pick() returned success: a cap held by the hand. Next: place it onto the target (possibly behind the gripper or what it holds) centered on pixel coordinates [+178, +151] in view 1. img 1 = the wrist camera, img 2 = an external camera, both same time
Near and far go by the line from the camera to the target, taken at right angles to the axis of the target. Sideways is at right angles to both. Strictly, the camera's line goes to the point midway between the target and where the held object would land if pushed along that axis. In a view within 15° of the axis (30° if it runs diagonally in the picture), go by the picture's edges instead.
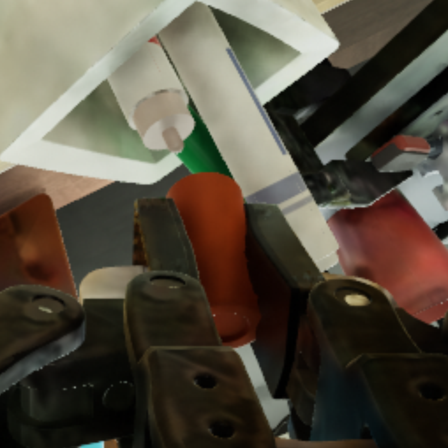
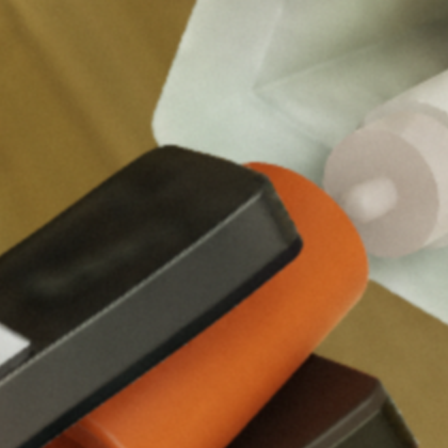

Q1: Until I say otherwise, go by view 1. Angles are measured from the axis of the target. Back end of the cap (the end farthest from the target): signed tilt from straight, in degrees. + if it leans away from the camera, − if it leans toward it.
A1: -26°

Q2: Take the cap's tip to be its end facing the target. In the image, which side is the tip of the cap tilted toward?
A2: Right
